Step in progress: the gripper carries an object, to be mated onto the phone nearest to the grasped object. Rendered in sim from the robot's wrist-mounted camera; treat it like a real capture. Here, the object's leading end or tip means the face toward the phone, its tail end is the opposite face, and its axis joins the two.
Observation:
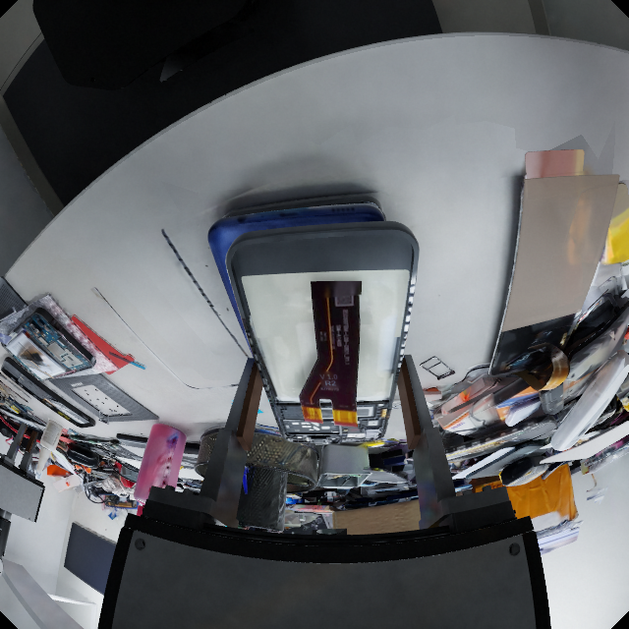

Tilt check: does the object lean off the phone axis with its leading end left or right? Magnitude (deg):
Right, 1 degree
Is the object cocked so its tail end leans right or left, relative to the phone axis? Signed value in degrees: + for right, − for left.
-1
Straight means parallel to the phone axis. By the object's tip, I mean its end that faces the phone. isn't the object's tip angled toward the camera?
no
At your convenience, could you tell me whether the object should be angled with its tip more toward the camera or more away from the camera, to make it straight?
Toward
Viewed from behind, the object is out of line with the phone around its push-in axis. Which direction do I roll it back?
Counterclockwise
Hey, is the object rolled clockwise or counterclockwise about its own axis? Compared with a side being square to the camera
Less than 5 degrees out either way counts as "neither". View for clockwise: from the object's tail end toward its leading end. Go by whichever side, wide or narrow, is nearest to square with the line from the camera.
neither
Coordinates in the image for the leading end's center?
[329, 367]
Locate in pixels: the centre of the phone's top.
[312, 350]
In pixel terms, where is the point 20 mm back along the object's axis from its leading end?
[328, 398]
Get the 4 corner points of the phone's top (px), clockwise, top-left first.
[202, 230], [385, 211], [372, 411], [277, 414]
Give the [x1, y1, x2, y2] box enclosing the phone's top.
[202, 211, 385, 414]
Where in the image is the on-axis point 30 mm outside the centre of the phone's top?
[311, 396]
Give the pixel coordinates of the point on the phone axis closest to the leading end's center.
[312, 367]
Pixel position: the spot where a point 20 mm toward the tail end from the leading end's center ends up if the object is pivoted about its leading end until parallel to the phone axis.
[329, 400]
